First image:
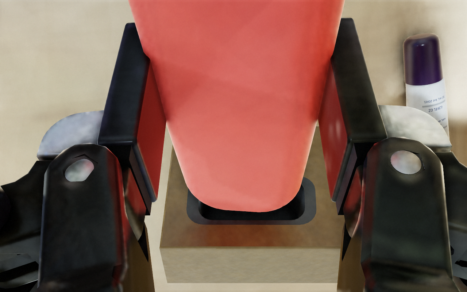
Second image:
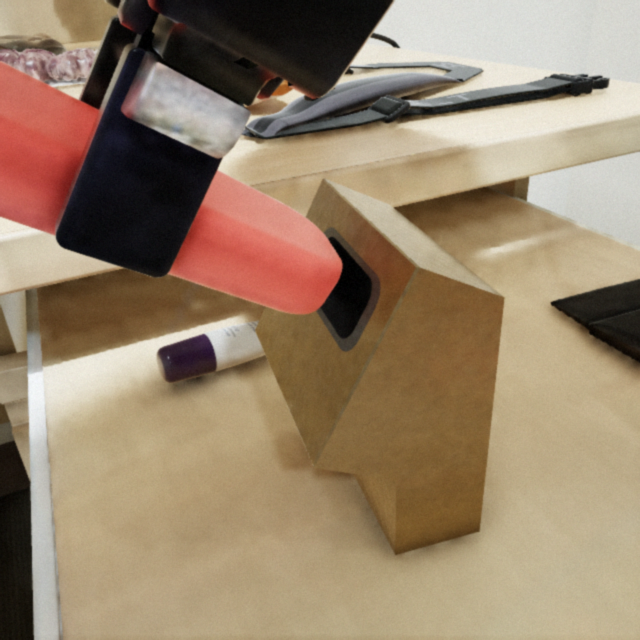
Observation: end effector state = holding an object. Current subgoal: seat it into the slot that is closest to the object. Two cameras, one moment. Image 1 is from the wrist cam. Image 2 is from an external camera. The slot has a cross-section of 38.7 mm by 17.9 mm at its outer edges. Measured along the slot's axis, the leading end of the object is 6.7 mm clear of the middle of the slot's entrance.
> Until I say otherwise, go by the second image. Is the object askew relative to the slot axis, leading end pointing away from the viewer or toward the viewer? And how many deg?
5° away
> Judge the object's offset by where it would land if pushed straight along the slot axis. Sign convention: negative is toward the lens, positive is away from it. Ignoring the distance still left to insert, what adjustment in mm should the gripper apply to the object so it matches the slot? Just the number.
3.9
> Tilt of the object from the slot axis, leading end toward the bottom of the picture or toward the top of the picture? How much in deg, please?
4° down
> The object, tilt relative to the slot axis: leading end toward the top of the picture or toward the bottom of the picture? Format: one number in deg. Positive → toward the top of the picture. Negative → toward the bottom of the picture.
-4
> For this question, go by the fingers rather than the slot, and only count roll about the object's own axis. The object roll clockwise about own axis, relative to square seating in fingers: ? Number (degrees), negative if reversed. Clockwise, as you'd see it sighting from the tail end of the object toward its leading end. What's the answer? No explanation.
5
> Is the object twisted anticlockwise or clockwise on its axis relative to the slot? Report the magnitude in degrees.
6° clockwise
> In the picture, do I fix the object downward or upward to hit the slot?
Fix it downward in the picture.
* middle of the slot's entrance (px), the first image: (252, 198)
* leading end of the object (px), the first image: (244, 194)
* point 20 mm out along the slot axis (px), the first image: (255, 162)
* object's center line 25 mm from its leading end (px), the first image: (242, 151)
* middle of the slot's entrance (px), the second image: (336, 283)
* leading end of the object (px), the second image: (323, 271)
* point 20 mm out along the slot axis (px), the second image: (271, 263)
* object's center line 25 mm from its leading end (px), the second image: (241, 237)
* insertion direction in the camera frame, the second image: [0.86, 0.24, 0.44]
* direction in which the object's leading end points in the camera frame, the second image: [0.80, 0.30, 0.52]
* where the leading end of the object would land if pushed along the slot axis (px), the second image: (344, 278)
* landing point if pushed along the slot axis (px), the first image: (243, 206)
